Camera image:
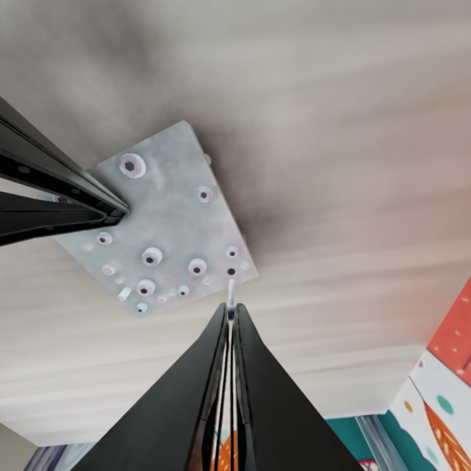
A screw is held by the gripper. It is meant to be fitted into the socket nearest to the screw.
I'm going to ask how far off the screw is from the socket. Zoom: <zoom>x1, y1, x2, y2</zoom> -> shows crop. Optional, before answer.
<zoom>190, 240, 290, 340</zoom>
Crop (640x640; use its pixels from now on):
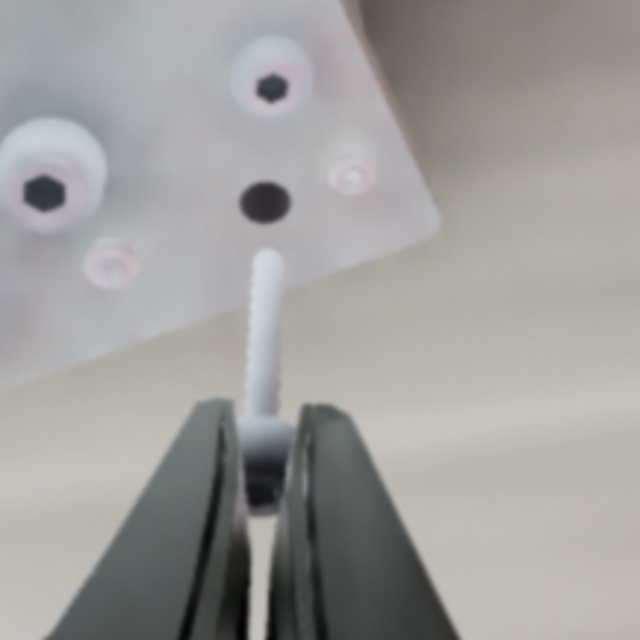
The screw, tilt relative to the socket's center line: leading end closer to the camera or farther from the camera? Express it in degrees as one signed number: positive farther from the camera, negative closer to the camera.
-5
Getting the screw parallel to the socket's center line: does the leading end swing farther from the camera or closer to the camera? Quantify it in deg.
Farther, 5°
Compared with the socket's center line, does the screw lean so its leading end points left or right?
Right
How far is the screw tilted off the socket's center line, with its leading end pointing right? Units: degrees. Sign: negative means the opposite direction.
3
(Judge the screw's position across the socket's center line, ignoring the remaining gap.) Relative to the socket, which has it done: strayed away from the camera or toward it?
toward
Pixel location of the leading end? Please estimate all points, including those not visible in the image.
(268, 258)
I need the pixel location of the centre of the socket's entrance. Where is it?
(265, 202)
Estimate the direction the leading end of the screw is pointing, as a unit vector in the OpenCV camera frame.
[0.01, -0.50, 0.87]
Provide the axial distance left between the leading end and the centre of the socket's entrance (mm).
15.2 mm
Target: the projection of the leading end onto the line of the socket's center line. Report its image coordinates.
(268, 290)
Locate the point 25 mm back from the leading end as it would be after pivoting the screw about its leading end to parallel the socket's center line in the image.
(275, 453)
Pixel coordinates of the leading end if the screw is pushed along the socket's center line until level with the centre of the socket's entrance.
(265, 173)
